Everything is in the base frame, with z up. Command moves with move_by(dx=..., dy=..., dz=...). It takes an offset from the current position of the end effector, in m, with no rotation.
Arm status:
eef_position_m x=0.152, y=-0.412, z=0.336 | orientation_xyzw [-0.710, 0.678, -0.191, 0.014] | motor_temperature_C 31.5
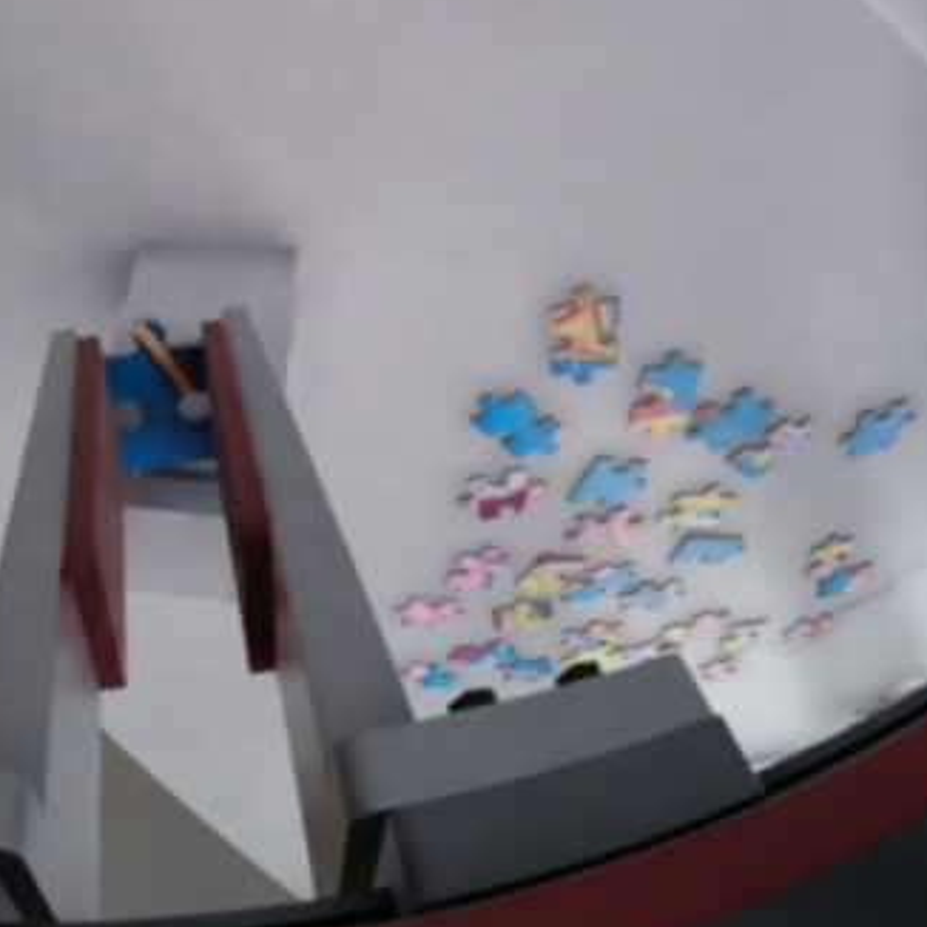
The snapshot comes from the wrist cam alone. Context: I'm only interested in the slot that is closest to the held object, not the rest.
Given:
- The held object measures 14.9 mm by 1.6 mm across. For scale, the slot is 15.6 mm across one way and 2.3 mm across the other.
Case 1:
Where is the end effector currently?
x=0.152, y=-0.412, z=0.336
